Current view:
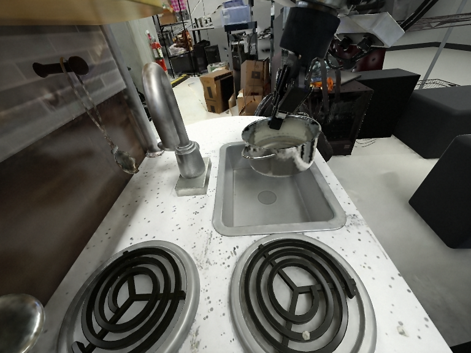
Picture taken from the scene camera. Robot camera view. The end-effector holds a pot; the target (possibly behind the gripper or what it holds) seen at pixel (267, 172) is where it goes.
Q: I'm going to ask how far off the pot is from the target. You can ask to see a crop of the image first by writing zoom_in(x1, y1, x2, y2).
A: zoom_in(130, 60, 420, 350)
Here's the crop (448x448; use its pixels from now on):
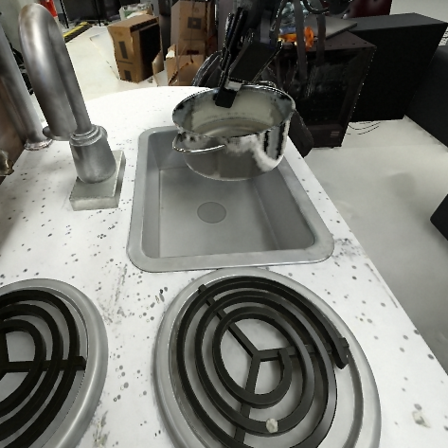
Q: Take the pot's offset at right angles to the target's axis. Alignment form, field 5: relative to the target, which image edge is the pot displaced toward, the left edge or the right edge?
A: Right edge
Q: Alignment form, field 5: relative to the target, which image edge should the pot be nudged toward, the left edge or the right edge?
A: Left edge
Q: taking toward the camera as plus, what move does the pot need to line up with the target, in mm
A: +24.6 mm
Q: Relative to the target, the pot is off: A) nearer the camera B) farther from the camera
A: B
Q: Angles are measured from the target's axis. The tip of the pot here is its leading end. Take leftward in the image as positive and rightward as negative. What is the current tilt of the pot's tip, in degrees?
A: -5°
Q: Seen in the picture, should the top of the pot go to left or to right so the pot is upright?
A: right
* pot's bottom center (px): (231, 154)
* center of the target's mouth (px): (211, 174)
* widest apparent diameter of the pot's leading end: 88 px
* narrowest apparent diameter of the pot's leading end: 48 px
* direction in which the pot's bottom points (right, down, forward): [0.17, 0.78, 0.61]
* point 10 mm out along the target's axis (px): (211, 167)
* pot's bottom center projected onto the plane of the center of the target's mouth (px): (231, 162)
